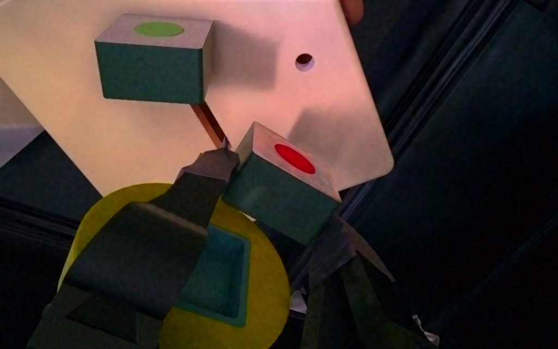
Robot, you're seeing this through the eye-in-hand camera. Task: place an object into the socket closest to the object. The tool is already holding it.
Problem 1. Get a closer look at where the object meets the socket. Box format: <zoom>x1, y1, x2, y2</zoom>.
<zoom>60, 69, 340, 349</zoom>
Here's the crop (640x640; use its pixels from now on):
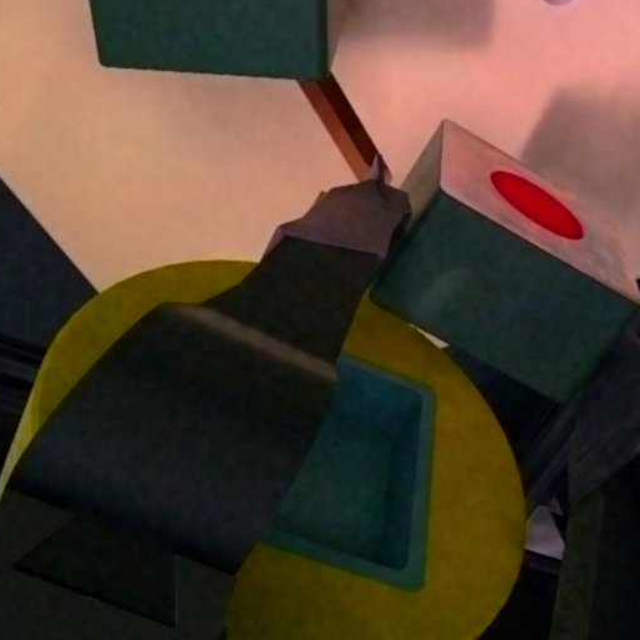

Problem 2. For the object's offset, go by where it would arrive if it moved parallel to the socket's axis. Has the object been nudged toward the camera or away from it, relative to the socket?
Away from it

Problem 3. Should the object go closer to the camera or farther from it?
Closer

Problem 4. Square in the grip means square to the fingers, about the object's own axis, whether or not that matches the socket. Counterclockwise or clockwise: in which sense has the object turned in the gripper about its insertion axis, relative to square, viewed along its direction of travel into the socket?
Clockwise

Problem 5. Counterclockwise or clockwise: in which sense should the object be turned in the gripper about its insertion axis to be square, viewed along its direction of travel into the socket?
Counterclockwise

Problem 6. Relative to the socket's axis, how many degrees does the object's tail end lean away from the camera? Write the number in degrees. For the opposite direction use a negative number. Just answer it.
11

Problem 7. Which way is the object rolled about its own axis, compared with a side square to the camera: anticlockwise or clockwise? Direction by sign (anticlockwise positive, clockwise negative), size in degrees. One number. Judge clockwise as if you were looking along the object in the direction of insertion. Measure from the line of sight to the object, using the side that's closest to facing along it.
16

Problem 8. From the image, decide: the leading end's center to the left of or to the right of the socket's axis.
right

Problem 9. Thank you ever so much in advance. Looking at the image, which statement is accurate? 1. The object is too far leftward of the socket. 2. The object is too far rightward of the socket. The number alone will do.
2

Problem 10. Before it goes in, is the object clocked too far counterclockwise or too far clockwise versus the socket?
clockwise

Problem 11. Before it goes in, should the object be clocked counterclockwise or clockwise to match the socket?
counterclockwise

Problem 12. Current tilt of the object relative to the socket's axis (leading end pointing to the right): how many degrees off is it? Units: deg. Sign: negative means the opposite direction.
-2

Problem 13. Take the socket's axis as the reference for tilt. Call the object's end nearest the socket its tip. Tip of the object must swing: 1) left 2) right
2

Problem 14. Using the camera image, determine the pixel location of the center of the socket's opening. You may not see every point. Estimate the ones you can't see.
x=306, y=435

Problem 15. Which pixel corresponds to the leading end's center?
x=468, y=303

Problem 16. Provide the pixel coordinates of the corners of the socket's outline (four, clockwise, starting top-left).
x=219, y=314, x=422, y=393, x=406, y=573, x=154, y=489

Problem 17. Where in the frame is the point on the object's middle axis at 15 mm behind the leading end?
x=516, y=234

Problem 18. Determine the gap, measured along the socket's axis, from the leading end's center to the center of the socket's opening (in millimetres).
22.8

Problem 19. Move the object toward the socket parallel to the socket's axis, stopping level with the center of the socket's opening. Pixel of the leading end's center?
x=411, y=390
